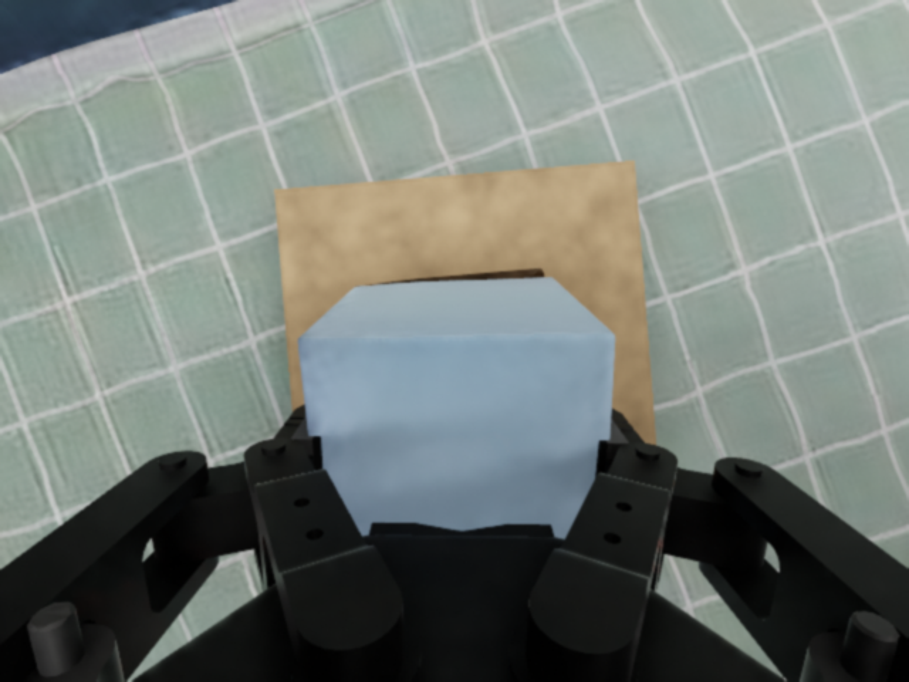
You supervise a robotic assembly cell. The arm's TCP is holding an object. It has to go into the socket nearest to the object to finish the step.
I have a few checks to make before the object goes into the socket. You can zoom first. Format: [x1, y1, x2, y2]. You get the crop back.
[200, 200, 590, 590]
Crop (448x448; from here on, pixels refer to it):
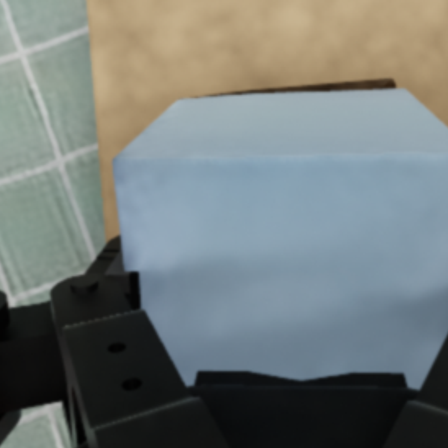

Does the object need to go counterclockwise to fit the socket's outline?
Yes

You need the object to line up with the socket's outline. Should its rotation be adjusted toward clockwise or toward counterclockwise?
It should be adjusted toward counterclockwise.

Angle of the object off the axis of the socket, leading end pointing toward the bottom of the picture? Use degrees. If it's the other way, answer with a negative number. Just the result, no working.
-15.1

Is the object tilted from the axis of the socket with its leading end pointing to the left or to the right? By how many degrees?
left, 0.6°

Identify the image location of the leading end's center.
[294, 205]

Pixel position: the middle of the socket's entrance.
[294, 201]

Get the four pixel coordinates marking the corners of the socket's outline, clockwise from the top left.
[174, 95], [395, 77], [413, 305], [193, 322]

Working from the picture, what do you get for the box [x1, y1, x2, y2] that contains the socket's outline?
[174, 77, 413, 322]

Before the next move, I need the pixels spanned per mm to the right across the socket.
3.0

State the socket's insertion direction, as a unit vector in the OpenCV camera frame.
[0.01, -0.01, 1.00]

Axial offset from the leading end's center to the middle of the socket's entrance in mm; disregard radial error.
Unclear from nearly end-on: roughly 0 to 20 mm. A look from the side would help.

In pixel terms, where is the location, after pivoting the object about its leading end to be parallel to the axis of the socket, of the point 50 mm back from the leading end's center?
[293, 222]

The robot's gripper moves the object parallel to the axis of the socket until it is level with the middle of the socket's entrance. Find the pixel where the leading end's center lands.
[294, 202]
